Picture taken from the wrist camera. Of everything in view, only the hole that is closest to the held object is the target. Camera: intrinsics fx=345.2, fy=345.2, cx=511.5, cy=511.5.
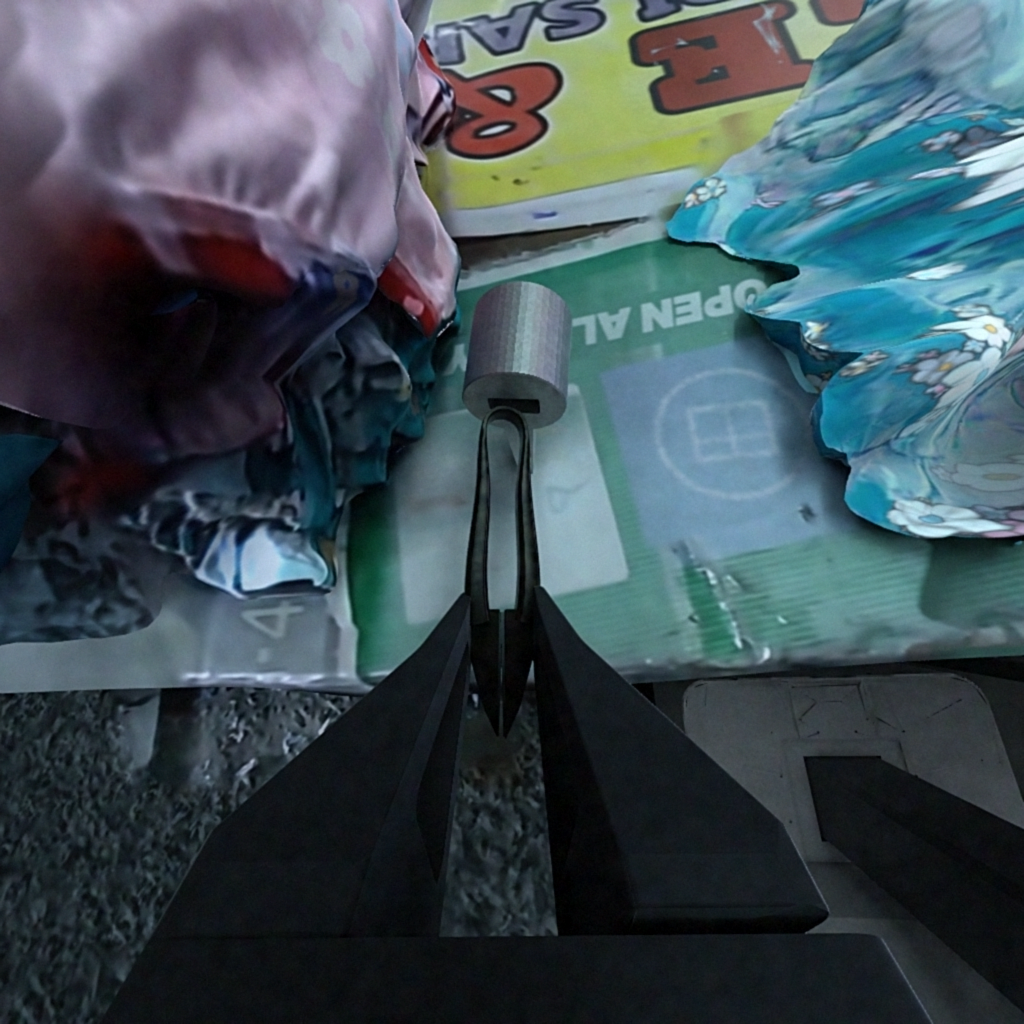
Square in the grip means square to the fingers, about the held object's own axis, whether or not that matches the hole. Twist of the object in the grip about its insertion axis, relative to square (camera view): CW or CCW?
CW

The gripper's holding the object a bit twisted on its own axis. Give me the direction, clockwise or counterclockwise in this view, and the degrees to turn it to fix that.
Counterclockwise, 10°

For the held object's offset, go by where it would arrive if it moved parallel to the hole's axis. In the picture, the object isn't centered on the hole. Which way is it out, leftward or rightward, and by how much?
Leftward, 3.5 mm

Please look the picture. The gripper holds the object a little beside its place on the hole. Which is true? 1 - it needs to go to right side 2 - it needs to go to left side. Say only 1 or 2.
1

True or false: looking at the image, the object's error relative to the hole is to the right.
False

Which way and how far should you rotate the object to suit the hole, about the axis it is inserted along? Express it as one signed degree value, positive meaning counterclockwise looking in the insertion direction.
+17°

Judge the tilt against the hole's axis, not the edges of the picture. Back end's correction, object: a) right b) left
b
